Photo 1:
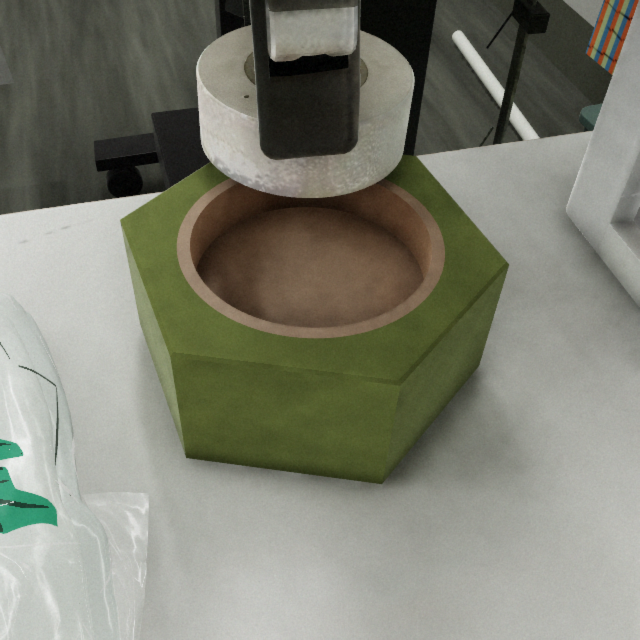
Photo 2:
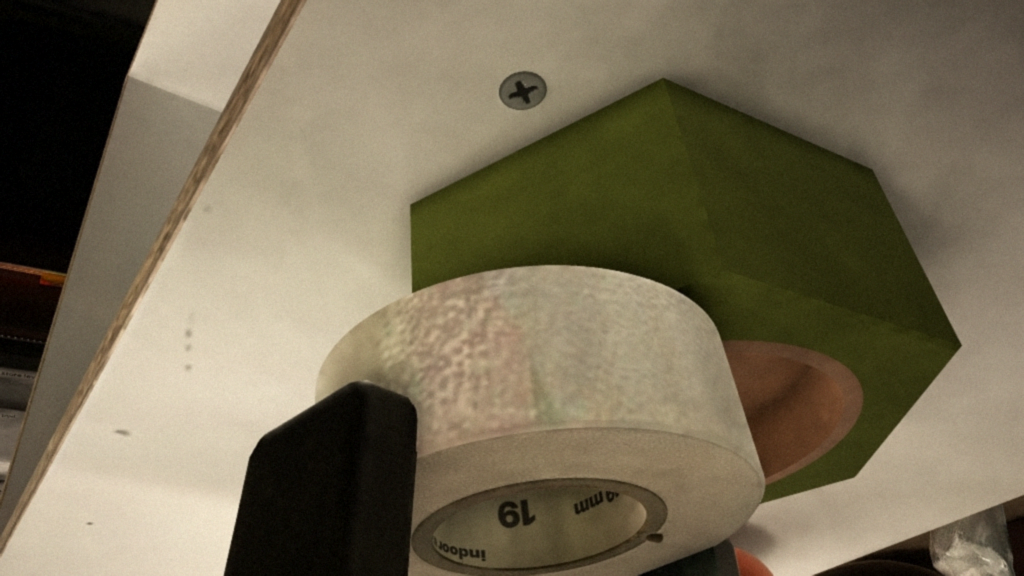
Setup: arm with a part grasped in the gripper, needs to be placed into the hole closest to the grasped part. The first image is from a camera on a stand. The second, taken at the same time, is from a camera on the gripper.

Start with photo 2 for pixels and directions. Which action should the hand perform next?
Shift the part 20 mm right and 32 mm away from the camera. Then guide it straight in.
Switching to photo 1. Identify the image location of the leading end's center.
(302, 137)
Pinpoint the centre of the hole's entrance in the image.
(311, 239)
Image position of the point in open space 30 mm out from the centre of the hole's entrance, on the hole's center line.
(316, 129)
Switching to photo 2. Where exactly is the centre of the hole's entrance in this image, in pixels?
(669, 443)
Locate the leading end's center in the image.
(521, 390)
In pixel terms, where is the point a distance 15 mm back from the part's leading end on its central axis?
(535, 494)
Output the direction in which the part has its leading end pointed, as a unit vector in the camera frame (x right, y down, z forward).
[-0.11, -0.79, 0.60]
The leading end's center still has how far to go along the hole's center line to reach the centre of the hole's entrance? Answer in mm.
3 mm
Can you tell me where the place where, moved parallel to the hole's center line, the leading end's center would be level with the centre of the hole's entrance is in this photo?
(519, 368)
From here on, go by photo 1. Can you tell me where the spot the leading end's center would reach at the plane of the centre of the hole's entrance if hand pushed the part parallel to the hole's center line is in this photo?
(302, 148)
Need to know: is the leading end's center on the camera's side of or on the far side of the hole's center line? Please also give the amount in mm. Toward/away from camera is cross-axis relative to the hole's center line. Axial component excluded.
38 mm to the far side
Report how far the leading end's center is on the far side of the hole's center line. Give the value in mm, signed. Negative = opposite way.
+38
